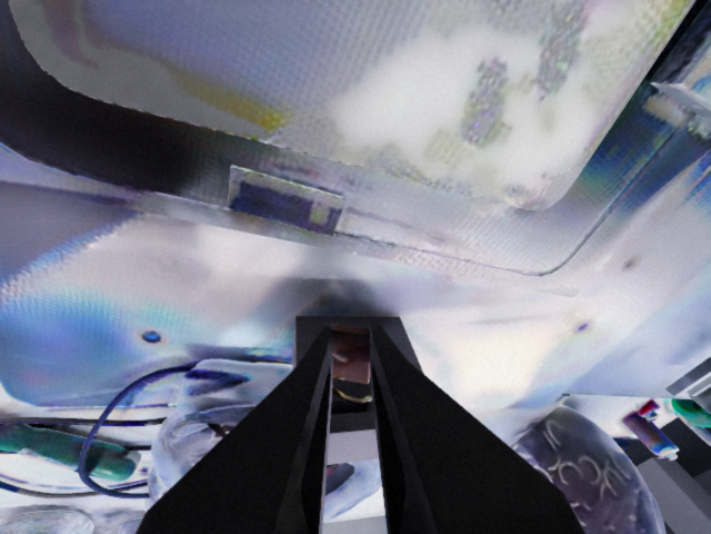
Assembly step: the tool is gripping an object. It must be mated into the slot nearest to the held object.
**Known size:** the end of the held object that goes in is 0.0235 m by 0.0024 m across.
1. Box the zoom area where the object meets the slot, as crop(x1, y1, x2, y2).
crop(260, 310, 400, 450)
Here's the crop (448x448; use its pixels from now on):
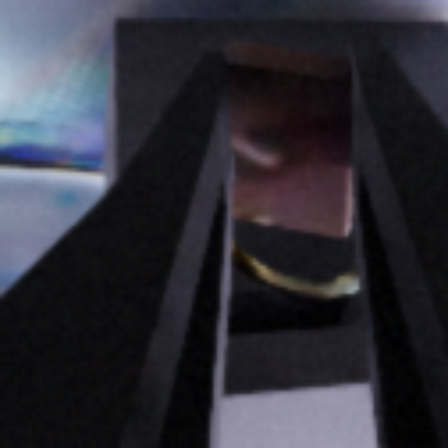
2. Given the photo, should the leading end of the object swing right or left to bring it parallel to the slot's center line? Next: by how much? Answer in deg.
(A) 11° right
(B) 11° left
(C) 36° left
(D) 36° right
B
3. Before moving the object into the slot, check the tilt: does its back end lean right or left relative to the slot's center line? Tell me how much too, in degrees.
Left, 11°
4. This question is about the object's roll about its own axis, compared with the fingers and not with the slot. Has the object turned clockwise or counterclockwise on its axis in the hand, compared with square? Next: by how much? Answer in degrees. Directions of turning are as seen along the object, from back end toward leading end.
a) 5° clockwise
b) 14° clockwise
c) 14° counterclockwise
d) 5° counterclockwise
b
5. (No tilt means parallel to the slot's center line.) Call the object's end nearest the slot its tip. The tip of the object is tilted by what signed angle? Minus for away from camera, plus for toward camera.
-3°
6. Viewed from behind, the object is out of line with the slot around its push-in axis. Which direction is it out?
Clockwise
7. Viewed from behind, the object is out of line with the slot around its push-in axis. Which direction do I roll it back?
Counterclockwise
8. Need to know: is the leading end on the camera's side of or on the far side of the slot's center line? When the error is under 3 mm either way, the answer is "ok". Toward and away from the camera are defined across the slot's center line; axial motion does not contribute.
Far side
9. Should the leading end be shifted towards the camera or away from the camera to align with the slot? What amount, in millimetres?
Towards, 3.8 mm
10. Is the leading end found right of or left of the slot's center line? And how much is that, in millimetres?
Right, 3.5 mm
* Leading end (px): (296, 292)
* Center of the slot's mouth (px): (265, 310)
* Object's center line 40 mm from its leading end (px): (288, 99)
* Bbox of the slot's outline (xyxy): [169, 285, 357, 338]
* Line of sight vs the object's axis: 32°
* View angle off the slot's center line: 32°
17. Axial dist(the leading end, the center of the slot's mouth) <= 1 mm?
Yes
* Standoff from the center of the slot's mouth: 0.7 mm
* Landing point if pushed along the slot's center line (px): (295, 294)
